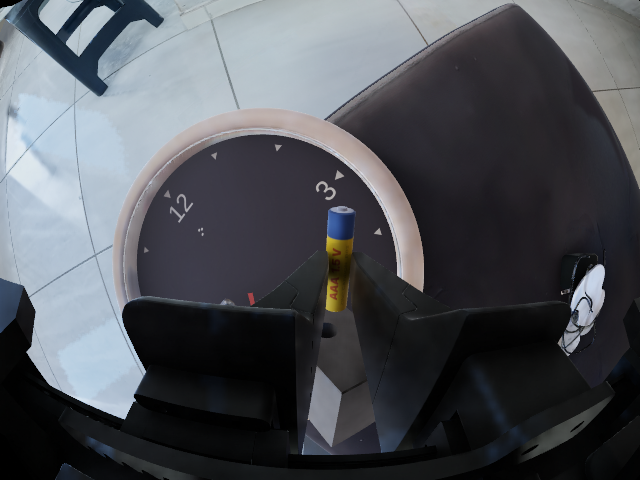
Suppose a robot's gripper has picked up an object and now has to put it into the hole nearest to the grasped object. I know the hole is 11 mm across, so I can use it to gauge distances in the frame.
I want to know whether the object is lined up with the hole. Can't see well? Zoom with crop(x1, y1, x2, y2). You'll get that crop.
crop(270, 210, 430, 370)
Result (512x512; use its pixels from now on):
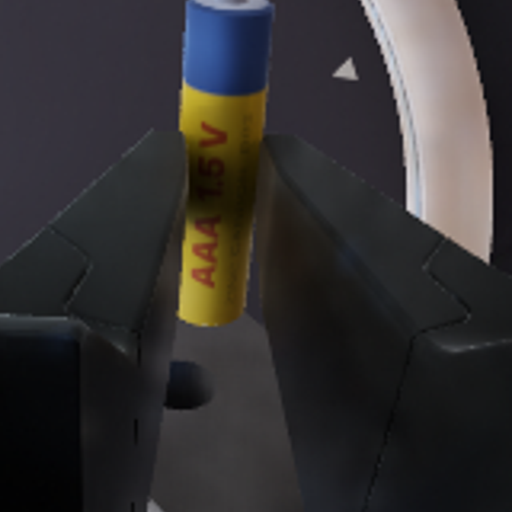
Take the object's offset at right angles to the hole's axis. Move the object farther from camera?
No
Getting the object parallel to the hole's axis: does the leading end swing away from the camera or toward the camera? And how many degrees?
0°
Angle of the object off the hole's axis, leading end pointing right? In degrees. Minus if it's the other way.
0
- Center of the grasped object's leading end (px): [207, 307]
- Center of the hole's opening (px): [178, 384]
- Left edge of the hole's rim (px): [139, 380]
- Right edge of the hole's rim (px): [218, 387]
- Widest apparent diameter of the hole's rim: 79 px
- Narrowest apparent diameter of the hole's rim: 49 px
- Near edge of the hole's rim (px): [176, 409]
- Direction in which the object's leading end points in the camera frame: [-0.04, 0.93, 0.37]
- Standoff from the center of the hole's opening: 11 mm
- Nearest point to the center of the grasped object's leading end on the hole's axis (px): [184, 319]
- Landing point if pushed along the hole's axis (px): [200, 371]
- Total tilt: 1°
